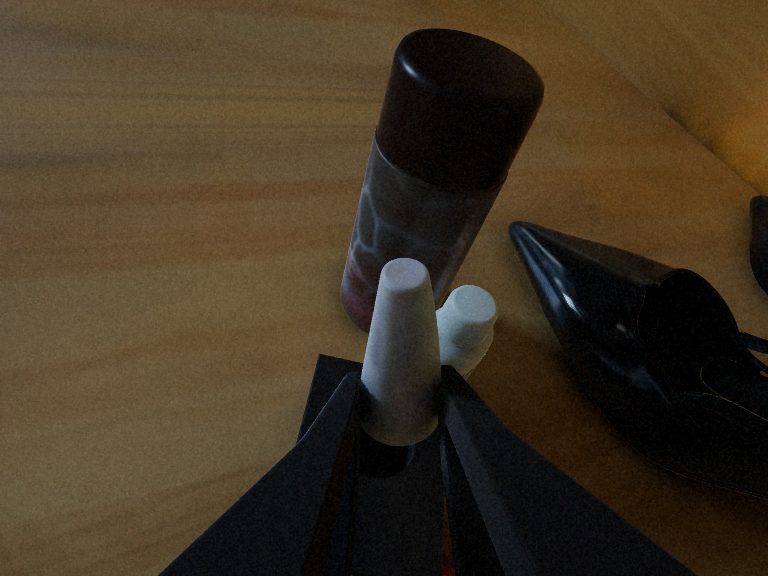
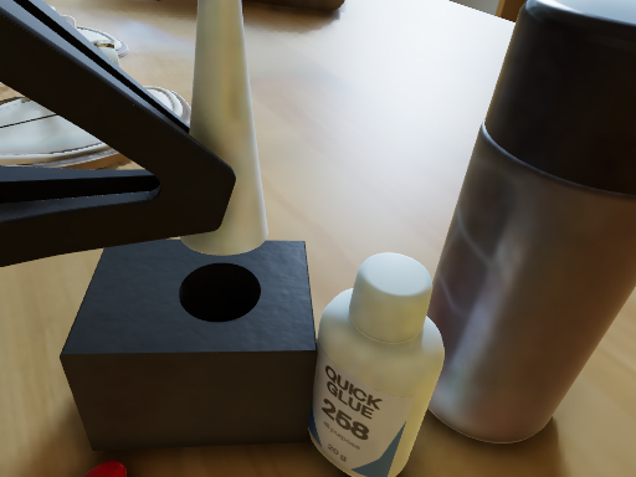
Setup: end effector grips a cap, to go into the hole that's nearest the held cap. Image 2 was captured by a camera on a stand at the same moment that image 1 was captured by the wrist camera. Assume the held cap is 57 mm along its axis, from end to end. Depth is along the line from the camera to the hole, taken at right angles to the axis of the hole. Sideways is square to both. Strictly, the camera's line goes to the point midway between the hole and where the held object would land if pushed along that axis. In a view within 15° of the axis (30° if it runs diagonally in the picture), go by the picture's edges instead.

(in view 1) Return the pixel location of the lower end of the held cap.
(398, 408)

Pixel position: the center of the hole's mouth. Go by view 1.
(377, 439)

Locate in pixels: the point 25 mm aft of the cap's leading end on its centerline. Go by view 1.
(400, 362)

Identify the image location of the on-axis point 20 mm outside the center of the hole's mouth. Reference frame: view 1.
(391, 414)

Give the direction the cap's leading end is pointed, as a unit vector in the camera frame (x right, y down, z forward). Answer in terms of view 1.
[0.00, 0.64, 0.76]

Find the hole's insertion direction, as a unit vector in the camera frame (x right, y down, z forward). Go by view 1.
[-0.21, 0.61, 0.76]

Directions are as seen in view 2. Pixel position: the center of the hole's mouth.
(220, 290)

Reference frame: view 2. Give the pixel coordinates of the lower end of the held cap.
(224, 235)

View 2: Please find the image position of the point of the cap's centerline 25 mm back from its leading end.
(222, 138)

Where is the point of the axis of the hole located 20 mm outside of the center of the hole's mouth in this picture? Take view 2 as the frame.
(217, 233)

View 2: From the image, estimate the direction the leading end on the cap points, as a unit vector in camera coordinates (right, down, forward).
[-0.06, 0.91, 0.42]

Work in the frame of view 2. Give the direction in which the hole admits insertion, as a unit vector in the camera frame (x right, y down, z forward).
[-0.09, 0.80, 0.60]

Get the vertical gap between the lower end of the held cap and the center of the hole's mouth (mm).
20.6

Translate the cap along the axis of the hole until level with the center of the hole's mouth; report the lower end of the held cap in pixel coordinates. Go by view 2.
(226, 294)

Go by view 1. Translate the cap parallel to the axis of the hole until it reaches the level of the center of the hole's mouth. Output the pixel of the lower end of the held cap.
(383, 435)

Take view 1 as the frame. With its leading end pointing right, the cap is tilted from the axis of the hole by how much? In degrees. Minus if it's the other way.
11

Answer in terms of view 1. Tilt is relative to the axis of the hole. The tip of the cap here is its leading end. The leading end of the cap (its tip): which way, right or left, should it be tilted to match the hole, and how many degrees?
Left, 11°

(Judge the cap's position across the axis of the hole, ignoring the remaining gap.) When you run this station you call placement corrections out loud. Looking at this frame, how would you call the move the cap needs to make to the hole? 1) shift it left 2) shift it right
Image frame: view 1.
1

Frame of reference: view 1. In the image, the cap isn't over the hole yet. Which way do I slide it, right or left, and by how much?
Left, 0.9 mm

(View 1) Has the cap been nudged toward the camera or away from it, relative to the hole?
Away from it

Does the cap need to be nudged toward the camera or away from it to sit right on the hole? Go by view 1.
Toward it
